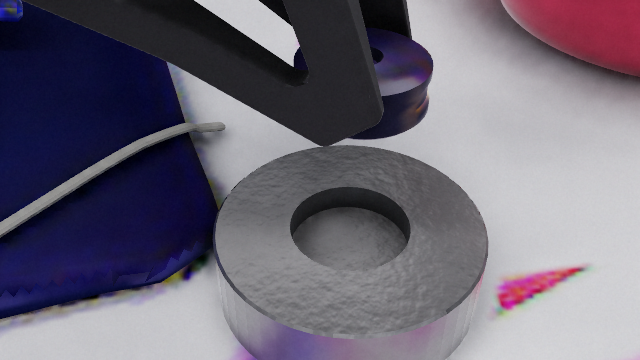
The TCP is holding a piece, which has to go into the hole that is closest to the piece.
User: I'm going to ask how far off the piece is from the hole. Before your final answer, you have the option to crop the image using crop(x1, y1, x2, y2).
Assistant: crop(170, 0, 510, 340)
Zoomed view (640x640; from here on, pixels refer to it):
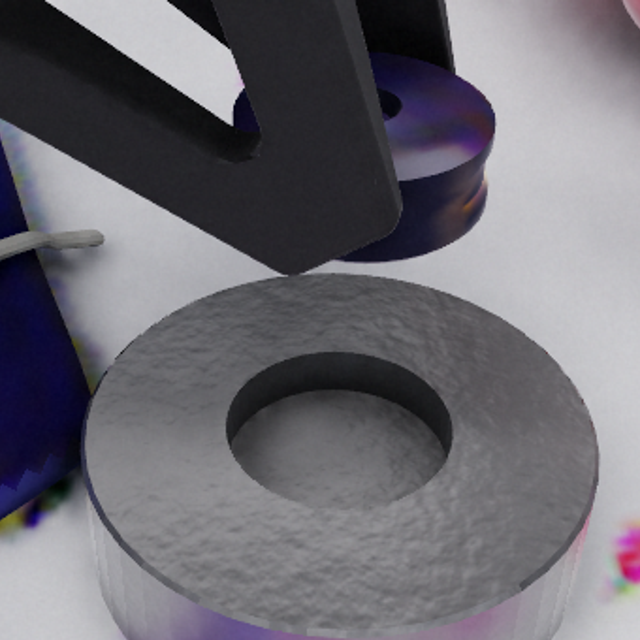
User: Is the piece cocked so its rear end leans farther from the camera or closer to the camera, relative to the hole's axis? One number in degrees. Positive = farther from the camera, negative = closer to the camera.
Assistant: 1
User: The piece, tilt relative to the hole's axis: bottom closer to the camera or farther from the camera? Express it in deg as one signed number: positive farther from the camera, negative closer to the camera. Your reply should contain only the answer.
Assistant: -1
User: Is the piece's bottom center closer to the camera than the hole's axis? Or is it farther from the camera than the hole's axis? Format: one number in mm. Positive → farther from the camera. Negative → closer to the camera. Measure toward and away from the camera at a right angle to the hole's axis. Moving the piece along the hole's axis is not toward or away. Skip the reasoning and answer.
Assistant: 2
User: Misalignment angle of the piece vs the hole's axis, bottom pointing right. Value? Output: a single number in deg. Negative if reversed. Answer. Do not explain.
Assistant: 0
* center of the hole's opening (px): [339, 425]
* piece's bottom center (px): [359, 196]
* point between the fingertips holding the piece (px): [379, 177]
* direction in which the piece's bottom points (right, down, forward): [-0.01, 0.78, 0.62]
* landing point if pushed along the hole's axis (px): [347, 412]
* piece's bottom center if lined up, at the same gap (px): [349, 208]
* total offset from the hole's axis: 3 mm
